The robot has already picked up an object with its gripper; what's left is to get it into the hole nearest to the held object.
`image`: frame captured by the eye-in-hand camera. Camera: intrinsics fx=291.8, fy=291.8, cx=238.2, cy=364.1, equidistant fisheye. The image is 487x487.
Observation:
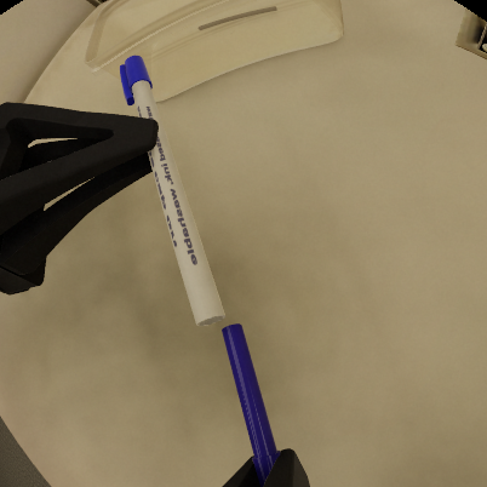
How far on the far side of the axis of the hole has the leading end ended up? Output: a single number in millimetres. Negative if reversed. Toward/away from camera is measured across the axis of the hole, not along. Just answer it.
+4.8

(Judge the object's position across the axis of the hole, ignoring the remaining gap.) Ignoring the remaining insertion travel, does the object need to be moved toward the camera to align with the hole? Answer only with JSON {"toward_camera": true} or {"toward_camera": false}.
{"toward_camera": true}

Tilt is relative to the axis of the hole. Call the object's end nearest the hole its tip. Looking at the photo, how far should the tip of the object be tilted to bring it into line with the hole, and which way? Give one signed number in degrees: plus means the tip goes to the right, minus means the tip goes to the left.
-3°

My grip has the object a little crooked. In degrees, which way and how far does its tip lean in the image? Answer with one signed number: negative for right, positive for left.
-3°

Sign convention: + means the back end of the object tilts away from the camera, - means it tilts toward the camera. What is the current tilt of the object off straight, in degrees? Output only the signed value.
-8

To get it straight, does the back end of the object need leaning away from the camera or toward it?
Away from the camera

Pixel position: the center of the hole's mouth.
(211, 320)

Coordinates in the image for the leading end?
(231, 328)

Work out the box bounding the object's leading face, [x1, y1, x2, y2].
[221, 323, 241, 332]

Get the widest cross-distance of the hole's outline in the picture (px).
25 px

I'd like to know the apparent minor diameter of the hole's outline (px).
5 px

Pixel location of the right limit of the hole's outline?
(223, 316)

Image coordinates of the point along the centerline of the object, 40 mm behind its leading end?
(269, 466)

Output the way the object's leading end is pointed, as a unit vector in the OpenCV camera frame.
[-0.25, -0.95, 0.19]

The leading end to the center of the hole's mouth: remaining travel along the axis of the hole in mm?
2.8 mm

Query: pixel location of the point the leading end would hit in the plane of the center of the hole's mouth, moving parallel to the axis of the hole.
(228, 318)

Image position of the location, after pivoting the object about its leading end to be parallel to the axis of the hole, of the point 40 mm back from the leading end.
(274, 460)
